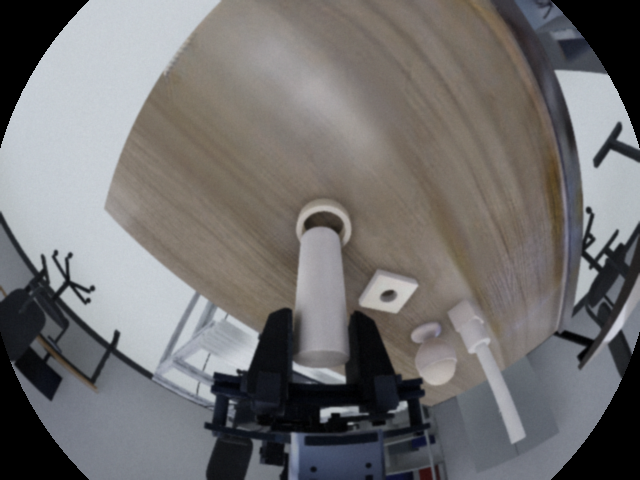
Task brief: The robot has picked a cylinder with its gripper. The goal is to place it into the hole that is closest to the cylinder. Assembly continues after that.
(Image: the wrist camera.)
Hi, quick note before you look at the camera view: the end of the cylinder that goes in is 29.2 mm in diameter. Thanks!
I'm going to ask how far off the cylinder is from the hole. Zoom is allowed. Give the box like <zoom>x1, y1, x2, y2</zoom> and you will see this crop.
<zoom>190, 180, 440, 430</zoom>
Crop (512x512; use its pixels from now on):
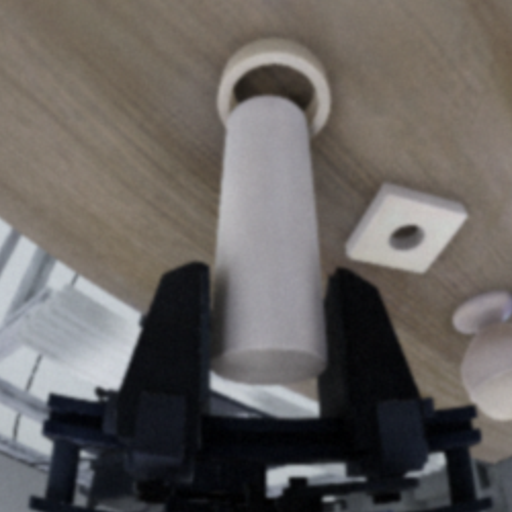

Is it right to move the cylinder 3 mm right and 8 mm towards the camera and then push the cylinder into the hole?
Not yet. Swing the cylinder's tail end 9 deg towards the camera, pivoting on its leading end. Then make that move, and push it straight in.
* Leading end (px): [267, 127]
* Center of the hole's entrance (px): [274, 105]
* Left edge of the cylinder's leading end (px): [227, 127]
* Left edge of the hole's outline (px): [228, 105]
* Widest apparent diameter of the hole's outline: 90 px
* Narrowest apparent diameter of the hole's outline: 79 px
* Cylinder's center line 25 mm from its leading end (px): [267, 177]
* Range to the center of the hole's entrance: 17.0 cm
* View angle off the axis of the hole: 29 deg
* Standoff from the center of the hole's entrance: 2 mm
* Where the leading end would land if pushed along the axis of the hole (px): [267, 123]
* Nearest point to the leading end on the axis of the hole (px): [274, 108]
